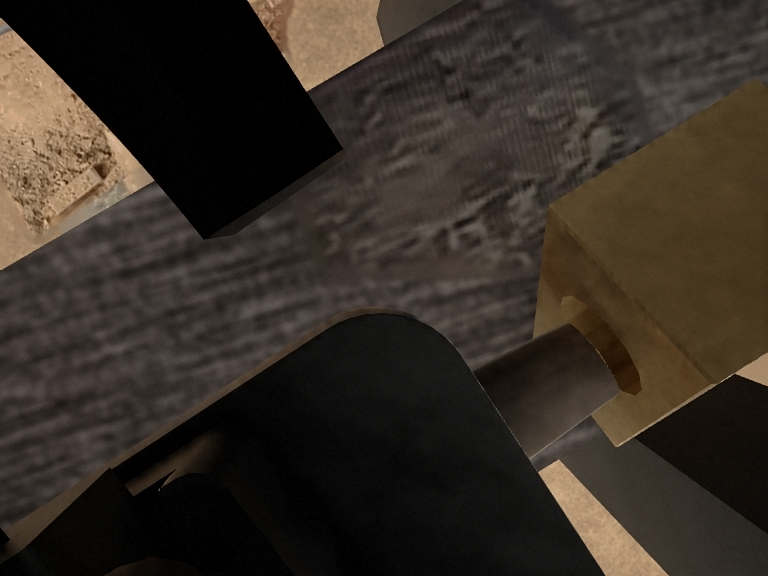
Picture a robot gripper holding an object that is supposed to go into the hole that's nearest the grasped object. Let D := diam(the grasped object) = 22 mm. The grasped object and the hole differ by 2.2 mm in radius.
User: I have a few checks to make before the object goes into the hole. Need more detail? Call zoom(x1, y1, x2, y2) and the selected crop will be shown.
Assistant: zoom(490, 260, 750, 520)
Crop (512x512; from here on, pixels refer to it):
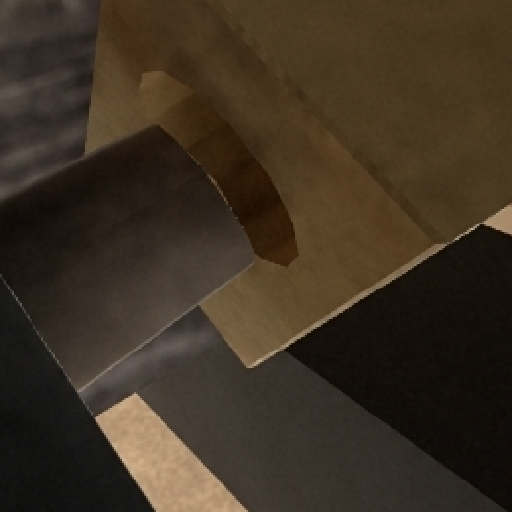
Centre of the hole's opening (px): [212, 166]
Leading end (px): [215, 182]
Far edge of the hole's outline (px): [185, 184]
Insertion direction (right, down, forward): [0.85, -0.52, 0.02]
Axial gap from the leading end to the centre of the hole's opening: 3 mm
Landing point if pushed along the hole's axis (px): [240, 166]
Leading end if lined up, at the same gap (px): [189, 180]
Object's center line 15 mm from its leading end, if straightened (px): [98, 255]
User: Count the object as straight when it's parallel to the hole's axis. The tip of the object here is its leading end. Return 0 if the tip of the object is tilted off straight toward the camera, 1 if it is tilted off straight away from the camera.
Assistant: 0
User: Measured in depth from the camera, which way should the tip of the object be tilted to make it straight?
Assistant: Away from the camera
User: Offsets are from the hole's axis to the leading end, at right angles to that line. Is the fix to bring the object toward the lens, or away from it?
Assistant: Away from the lens, 7 mm.
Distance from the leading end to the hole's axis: 8 mm
